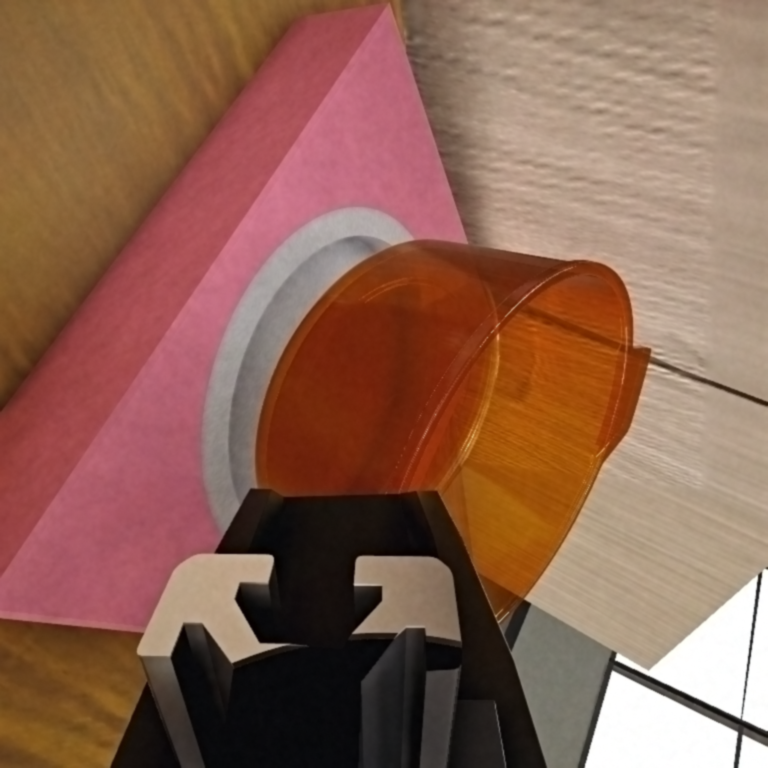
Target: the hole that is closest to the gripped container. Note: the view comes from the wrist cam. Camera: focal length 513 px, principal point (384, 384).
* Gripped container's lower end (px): (393, 406)
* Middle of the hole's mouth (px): (351, 396)
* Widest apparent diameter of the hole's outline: 322 px
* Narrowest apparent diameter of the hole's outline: 182 px
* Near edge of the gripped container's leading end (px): (271, 363)
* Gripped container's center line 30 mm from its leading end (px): (495, 459)
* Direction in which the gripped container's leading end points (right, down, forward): [-0.70, -0.34, 0.63]
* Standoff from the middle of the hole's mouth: 17 mm
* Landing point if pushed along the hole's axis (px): (339, 389)
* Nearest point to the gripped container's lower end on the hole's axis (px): (404, 412)
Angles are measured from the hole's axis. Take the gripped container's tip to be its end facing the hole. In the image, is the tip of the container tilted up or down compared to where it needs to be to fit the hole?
up
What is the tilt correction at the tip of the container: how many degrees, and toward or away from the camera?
9° toward the camera
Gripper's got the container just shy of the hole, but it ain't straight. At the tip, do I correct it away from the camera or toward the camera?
Toward
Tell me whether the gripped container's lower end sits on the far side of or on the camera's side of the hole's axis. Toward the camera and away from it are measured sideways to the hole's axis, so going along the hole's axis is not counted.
Camera's side
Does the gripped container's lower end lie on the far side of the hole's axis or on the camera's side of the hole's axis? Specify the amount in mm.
Camera's side, 7 mm
